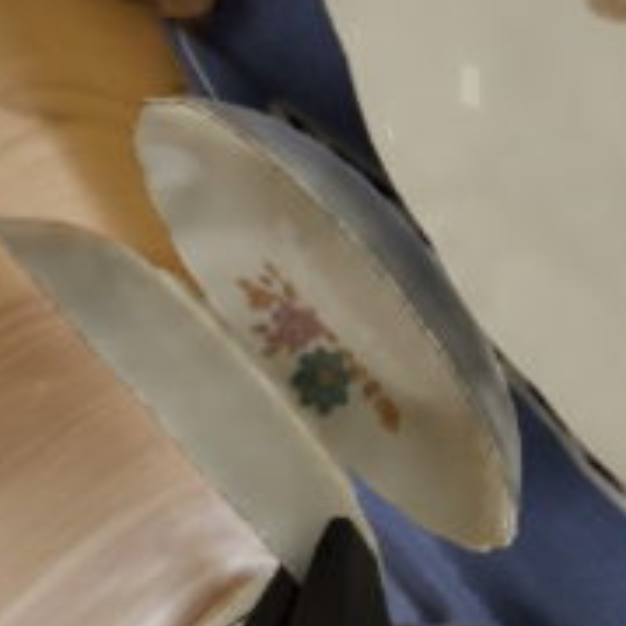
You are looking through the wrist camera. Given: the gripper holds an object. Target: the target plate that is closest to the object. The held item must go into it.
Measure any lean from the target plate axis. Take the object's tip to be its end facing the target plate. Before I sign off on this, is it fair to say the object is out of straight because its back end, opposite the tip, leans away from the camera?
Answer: Yes
